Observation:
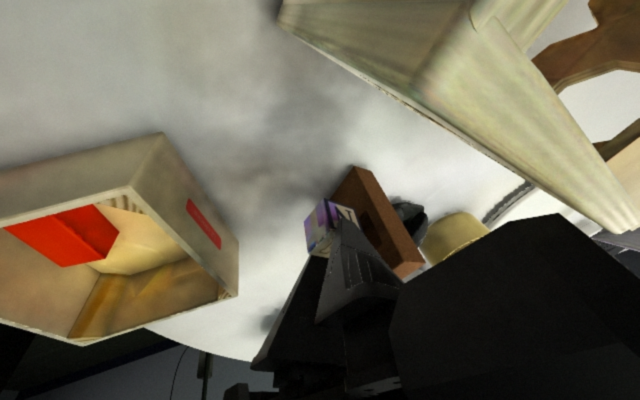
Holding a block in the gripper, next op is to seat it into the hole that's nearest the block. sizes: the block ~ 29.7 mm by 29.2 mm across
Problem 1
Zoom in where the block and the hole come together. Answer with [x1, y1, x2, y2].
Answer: [280, 170, 420, 310]
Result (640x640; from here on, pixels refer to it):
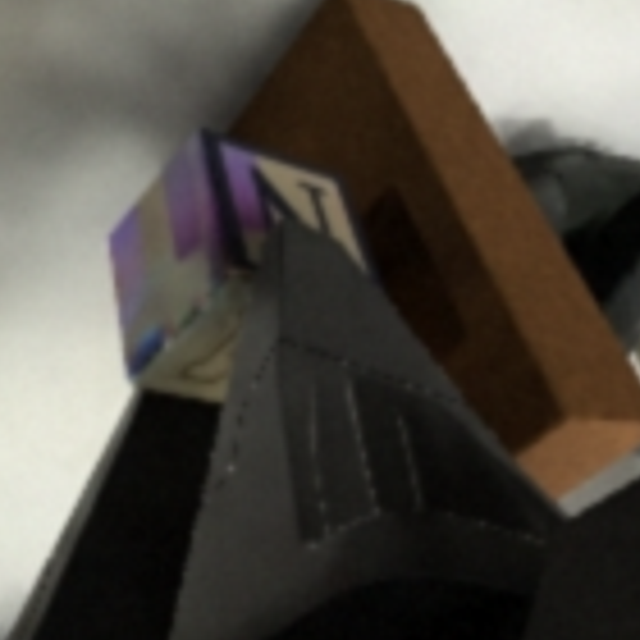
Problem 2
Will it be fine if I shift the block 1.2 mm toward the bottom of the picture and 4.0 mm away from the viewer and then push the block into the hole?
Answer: Not yet. Swing the block's back end 5.9° toward the bottom of the picture, pivoting on its leading end. Then make that move, and slide it straight in.
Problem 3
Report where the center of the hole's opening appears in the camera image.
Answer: (372, 309)
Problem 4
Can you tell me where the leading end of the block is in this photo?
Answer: (314, 294)
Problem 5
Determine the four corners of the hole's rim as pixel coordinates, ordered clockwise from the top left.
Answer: (394, 180), (468, 335), (350, 439), (296, 288)
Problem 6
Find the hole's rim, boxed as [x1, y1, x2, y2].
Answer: [296, 180, 468, 439]
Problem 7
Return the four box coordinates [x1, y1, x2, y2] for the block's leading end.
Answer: [247, 173, 399, 417]
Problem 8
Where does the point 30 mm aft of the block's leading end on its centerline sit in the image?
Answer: (161, 252)
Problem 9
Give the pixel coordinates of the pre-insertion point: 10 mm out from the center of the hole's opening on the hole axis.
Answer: (328, 303)
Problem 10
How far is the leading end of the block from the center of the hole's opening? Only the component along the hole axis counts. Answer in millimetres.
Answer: 16.2 mm
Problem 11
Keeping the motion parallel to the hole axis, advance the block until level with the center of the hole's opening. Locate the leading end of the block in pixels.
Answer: (388, 304)
